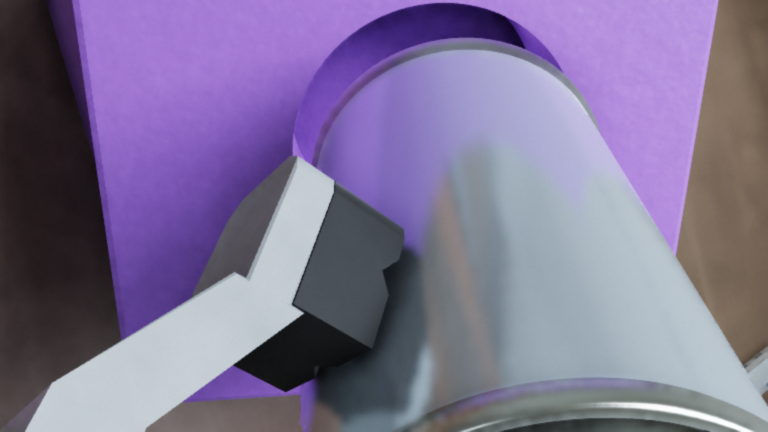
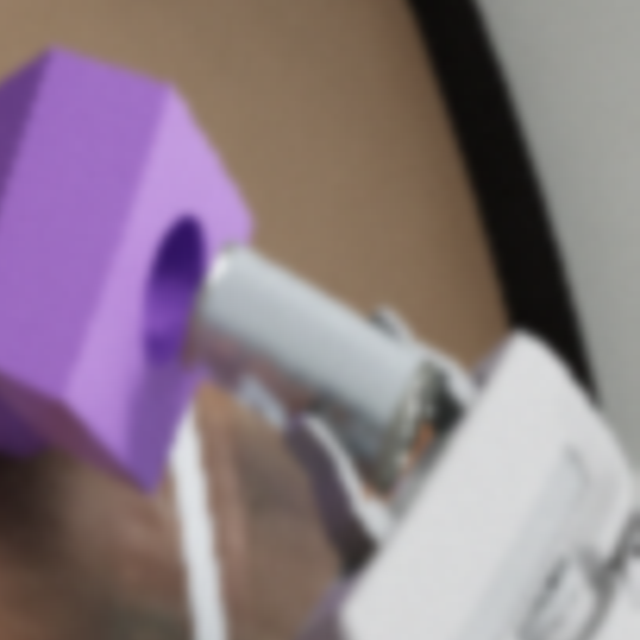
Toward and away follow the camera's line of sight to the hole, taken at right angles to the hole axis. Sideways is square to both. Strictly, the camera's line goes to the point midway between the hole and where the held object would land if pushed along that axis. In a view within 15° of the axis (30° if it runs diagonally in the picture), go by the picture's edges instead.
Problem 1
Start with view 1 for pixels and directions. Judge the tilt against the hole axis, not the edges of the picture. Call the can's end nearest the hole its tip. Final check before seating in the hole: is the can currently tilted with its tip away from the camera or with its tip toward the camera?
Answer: It is tilted with its tip 4° toward the camera.

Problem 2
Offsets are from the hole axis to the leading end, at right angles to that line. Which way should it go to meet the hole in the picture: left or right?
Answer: Left

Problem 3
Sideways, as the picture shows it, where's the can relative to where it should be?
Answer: Too far right

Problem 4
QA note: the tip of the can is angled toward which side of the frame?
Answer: Right
